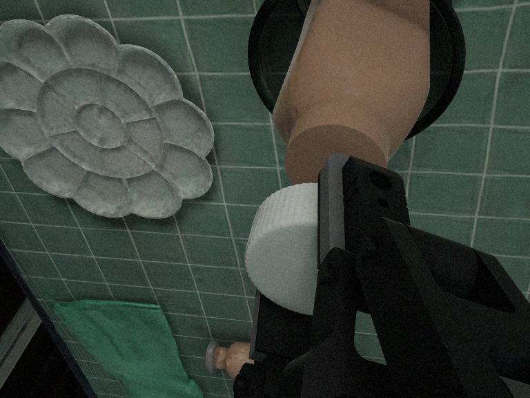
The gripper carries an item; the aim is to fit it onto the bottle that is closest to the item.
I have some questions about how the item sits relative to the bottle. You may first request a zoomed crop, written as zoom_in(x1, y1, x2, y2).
zoom_in(140, 90, 430, 380)
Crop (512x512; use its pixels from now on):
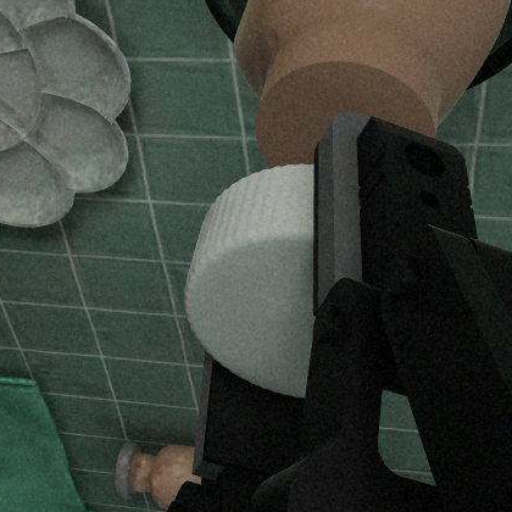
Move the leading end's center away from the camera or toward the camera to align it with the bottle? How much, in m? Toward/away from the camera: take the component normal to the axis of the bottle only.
toward, 0.0021 m
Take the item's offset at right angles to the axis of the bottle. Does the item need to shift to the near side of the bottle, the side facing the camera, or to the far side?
near
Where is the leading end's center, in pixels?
[317, 255]
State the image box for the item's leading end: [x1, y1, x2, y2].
[201, 162, 440, 335]
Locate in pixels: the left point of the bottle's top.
[254, 120]
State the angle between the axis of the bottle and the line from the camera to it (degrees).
39°
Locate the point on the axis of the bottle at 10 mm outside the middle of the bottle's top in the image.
[337, 170]
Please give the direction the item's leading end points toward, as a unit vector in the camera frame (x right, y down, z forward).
[0.20, -0.65, 0.73]
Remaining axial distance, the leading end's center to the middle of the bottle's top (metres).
0.0300 m
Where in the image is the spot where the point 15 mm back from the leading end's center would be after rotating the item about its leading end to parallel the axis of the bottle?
[304, 322]
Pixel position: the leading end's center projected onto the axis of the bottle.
[322, 247]
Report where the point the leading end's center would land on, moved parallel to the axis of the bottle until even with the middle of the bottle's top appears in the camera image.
[339, 144]
